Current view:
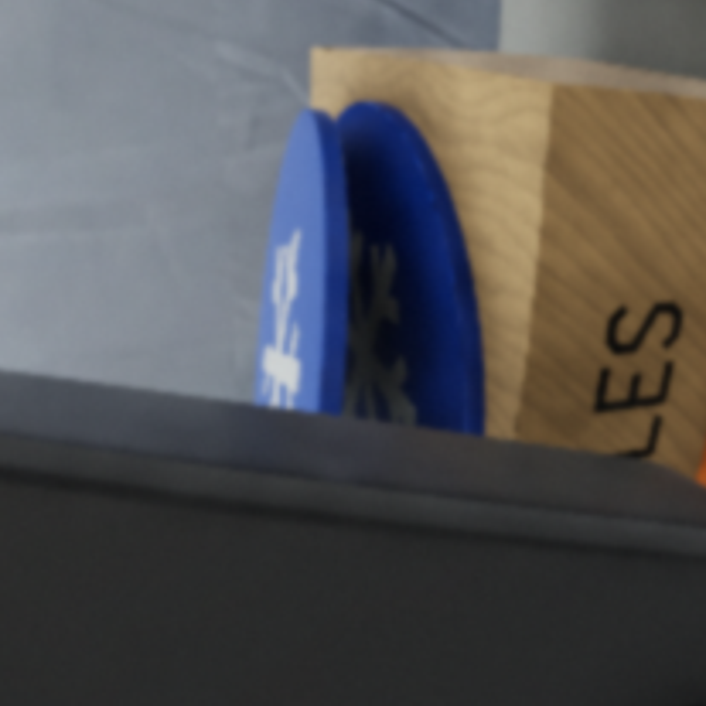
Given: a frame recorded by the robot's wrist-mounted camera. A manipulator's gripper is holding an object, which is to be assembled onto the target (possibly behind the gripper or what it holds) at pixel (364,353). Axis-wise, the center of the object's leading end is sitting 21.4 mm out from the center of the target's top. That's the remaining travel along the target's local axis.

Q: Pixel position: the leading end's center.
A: (295,367)

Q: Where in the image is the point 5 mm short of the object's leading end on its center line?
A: (278,366)

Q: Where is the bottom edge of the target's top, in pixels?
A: (387,594)

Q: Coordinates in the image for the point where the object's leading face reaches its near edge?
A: (345,359)

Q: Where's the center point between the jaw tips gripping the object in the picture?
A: (312,507)

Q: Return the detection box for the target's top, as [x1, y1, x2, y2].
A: [306, 101, 465, 600]

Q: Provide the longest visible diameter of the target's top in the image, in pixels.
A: 501 px

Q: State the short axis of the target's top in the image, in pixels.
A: 150 px

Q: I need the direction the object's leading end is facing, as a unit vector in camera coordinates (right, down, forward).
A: [0.98, 0.05, 0.18]

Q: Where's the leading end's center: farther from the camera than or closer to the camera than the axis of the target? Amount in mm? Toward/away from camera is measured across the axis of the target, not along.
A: Unclear from this view: somewhere between 3.0 mm closer and 13.0 mm farther. I'd look again from closer, or from another side.

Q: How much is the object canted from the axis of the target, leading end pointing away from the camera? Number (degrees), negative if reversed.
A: -3

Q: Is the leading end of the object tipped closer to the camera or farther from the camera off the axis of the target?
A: Closer

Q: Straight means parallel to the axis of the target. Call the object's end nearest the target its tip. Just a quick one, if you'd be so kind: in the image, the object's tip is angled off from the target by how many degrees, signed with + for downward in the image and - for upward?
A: +10°

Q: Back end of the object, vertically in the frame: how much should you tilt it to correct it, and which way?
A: 10°, down

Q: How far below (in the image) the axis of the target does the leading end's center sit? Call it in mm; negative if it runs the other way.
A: +1.8

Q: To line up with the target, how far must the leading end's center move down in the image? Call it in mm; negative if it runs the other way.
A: -1.8
